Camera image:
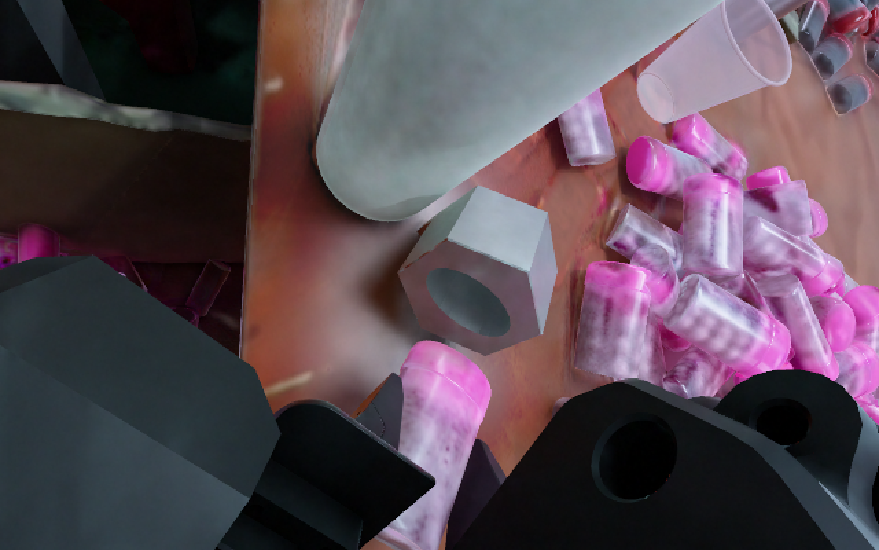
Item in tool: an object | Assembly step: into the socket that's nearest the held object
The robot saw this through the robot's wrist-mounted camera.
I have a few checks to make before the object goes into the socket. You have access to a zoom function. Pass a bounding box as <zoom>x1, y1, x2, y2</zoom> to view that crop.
<zoom>260, 180, 630, 550</zoom>
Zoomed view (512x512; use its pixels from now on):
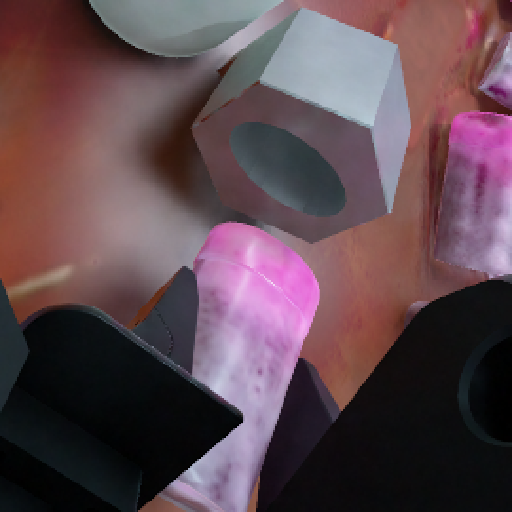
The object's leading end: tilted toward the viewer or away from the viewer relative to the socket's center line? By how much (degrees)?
3 degrees toward
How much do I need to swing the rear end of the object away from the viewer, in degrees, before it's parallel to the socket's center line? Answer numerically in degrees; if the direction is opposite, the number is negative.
-3
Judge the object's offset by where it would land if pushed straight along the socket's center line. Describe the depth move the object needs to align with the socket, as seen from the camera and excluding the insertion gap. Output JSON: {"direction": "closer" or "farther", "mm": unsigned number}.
{"direction": "closer", "mm": 14}
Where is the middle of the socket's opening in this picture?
[287, 171]
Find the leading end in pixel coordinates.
[269, 255]
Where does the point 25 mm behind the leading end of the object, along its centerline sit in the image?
[237, 333]
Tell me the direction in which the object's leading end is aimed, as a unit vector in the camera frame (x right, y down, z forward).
[0.35, -0.65, 0.67]
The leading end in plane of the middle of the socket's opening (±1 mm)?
no
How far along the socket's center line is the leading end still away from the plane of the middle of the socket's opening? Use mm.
19 mm
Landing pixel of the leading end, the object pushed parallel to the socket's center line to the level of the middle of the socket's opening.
[289, 206]
